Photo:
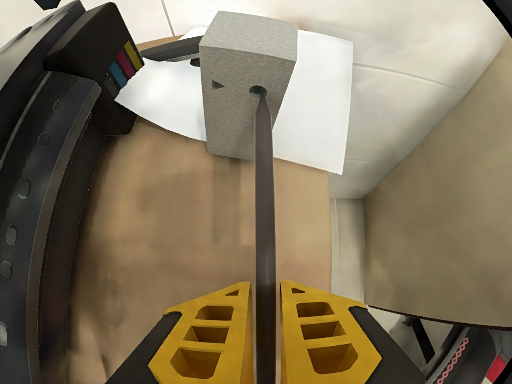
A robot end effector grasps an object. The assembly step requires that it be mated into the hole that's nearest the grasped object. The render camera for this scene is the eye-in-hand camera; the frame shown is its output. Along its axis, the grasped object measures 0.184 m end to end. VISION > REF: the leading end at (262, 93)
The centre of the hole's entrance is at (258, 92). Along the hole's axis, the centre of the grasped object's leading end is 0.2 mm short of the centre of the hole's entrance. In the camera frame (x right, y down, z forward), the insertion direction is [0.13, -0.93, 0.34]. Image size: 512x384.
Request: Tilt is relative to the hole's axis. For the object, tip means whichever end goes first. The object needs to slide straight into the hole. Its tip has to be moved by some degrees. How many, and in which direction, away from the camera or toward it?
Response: 2.6 degrees, away from the camera.
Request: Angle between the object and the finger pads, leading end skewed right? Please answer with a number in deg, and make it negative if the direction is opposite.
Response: 0.8
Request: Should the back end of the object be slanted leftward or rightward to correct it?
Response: It should be slanted leftward.
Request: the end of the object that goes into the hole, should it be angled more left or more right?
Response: right
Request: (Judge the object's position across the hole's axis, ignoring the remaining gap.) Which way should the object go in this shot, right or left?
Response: It should go left.
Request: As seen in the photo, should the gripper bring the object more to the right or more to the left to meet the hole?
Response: It should bring it more to the left.
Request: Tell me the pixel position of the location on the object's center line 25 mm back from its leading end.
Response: (263, 132)
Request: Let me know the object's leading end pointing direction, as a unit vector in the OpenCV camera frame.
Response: [-0.01, -0.96, 0.29]
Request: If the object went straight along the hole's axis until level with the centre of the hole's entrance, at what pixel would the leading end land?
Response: (262, 93)
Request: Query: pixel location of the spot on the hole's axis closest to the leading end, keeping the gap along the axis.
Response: (258, 92)
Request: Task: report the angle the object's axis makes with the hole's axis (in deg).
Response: 8.7 degrees
